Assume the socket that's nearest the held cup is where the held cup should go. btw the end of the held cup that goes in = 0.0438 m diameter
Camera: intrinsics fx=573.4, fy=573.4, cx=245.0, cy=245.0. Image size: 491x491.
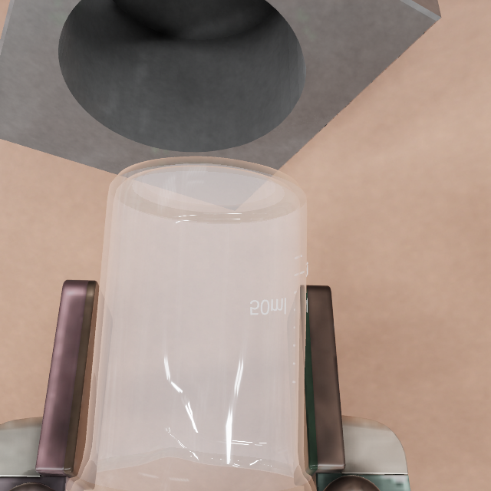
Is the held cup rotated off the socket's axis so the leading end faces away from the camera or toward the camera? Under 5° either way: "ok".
toward
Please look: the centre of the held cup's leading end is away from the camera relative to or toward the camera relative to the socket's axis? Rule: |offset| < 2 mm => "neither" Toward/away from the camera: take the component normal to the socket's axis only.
away
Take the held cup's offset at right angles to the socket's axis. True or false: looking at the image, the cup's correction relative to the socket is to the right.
False
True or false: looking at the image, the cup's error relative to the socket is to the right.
True
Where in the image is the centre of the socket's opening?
[184, 77]
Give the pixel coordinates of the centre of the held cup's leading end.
[209, 184]
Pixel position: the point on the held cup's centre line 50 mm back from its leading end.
[197, 417]
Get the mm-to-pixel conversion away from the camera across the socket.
3.6
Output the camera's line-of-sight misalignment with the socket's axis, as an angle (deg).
46°
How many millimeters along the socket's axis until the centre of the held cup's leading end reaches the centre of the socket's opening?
11.4 mm
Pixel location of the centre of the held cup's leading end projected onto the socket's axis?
[180, 122]
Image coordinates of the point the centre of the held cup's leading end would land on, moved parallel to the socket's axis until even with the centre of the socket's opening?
[211, 144]
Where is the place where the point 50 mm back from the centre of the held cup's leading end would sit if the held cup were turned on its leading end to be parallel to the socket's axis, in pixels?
[199, 413]
